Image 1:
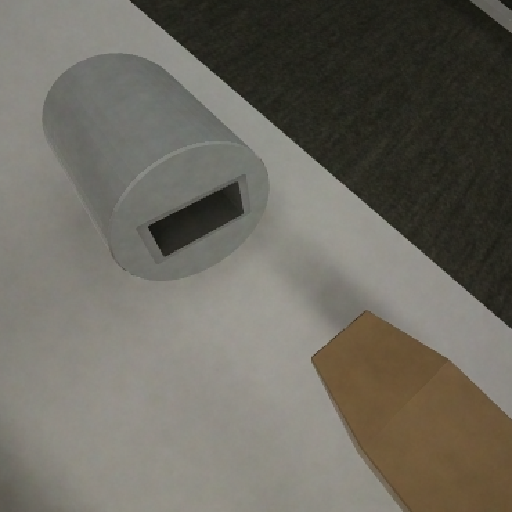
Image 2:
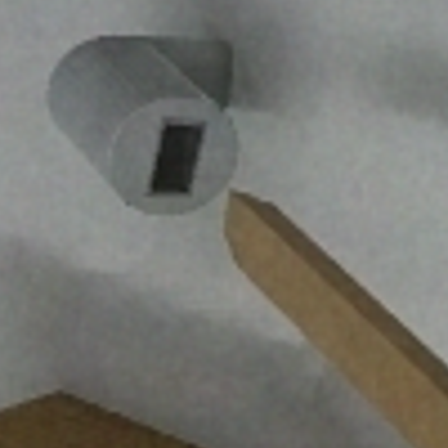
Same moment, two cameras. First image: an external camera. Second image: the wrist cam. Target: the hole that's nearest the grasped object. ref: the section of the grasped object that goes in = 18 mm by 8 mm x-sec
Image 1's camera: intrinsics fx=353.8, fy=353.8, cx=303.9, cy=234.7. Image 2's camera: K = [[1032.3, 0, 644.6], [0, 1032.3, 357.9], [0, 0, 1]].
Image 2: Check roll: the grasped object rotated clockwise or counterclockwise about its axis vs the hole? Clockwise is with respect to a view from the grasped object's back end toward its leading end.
Counterclockwise
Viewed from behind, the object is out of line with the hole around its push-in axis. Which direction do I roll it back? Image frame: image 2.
Clockwise
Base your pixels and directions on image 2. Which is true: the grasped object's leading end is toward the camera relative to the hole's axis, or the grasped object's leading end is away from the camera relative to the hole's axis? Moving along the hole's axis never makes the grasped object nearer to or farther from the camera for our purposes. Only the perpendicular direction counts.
Toward
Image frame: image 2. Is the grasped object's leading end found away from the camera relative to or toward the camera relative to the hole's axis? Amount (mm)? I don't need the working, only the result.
Toward, 7 mm
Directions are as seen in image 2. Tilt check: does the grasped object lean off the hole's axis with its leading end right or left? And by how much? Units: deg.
Left, 1°
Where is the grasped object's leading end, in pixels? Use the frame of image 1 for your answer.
[339, 334]
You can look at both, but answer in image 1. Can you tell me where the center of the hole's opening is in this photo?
[200, 219]
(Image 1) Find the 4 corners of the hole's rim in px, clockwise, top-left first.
[147, 226], [238, 180], [243, 213], [164, 257]
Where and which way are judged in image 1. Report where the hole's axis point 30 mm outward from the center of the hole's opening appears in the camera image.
[280, 317]
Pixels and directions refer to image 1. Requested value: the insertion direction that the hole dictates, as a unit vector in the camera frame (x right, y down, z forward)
[-0.63, -0.63, 0.46]
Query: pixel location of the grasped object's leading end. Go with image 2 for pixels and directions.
[229, 210]
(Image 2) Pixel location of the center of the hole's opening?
[176, 158]
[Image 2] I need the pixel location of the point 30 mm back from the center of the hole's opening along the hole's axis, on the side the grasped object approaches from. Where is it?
[225, 207]
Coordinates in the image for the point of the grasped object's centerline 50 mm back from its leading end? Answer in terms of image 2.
[329, 308]
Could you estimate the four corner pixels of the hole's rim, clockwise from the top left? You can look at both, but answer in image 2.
[164, 122], [203, 126], [188, 192], [150, 190]
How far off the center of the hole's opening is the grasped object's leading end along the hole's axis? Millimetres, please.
41 mm
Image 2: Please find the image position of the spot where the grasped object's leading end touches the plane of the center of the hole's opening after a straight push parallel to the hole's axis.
[162, 142]
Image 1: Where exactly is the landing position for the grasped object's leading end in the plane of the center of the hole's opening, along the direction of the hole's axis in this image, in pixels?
[214, 194]
